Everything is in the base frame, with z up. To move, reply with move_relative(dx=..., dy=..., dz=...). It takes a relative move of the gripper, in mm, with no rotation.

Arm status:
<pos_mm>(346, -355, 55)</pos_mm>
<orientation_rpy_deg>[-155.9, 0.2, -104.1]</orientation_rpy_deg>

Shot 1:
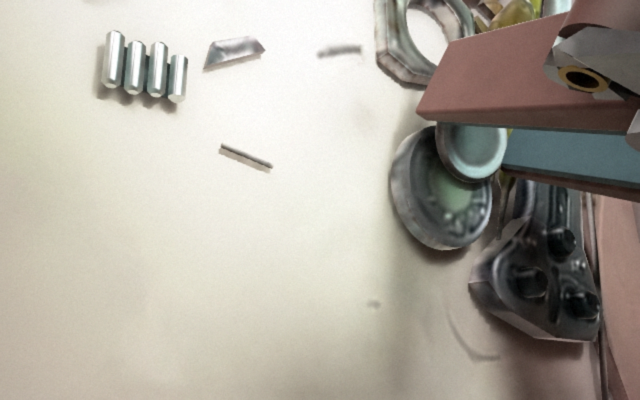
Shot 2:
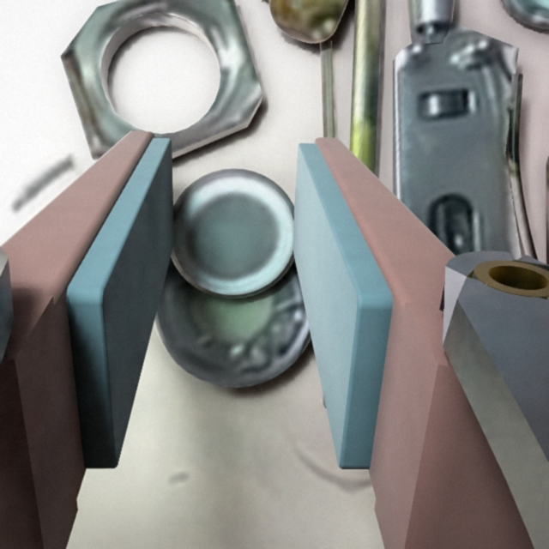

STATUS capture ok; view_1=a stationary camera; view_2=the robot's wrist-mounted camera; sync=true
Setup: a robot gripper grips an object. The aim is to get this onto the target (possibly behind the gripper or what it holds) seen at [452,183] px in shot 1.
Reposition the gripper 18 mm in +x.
move_relative(dx=18, dy=0, dz=0)
